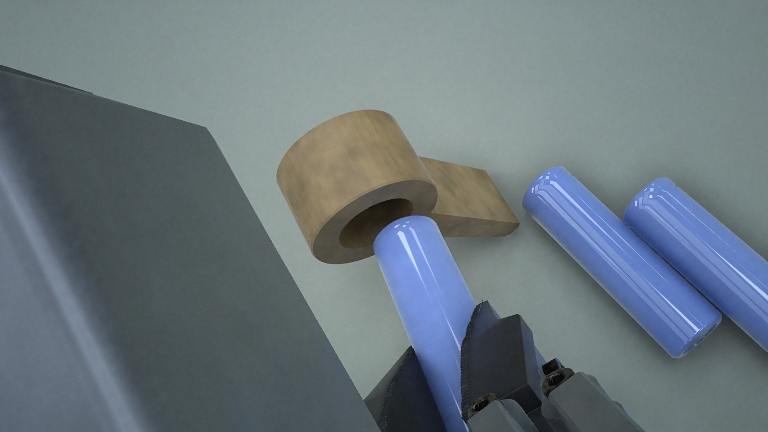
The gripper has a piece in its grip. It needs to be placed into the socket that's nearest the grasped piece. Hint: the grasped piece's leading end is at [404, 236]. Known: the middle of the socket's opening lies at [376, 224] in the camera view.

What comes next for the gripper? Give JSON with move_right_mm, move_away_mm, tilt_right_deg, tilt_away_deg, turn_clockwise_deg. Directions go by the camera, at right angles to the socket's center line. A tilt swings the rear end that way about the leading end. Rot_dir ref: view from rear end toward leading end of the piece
{"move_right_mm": -4.8, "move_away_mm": -3.0, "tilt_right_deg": 4, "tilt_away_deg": 14, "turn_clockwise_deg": 0}
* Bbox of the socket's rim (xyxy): [339, 198, 413, 248]
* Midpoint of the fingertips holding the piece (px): [454, 331]
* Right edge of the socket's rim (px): [412, 203]
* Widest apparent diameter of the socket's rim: 82 px
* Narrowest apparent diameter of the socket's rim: 35 px
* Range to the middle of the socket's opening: 19.8 cm
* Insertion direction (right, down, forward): [-0.44, -0.79, 0.43]
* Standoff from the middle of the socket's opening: 0.57 cm
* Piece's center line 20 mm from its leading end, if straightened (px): [440, 300]
